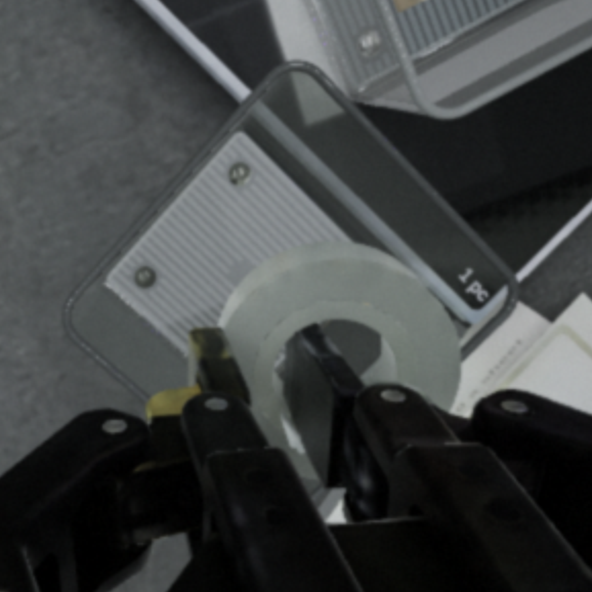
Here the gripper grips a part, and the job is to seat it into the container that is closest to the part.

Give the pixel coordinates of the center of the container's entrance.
(292, 307)
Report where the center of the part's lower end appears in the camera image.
(324, 348)
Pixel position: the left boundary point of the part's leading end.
(215, 341)
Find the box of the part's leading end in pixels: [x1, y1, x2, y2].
[215, 240, 439, 444]
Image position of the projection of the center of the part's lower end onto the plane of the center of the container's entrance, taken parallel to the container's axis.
(291, 323)
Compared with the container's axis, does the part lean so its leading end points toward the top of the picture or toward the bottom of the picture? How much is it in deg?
Up, 6°
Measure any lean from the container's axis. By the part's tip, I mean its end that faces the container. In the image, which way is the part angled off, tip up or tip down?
Tip up
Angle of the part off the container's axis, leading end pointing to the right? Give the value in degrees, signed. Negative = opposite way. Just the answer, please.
11
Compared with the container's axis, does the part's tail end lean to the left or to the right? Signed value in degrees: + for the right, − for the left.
-11
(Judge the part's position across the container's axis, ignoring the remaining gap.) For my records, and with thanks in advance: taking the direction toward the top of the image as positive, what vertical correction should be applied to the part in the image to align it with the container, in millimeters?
+5 mm
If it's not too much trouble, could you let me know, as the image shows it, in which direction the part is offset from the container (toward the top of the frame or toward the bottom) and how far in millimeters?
Toward the bottom of the frame, 5 mm
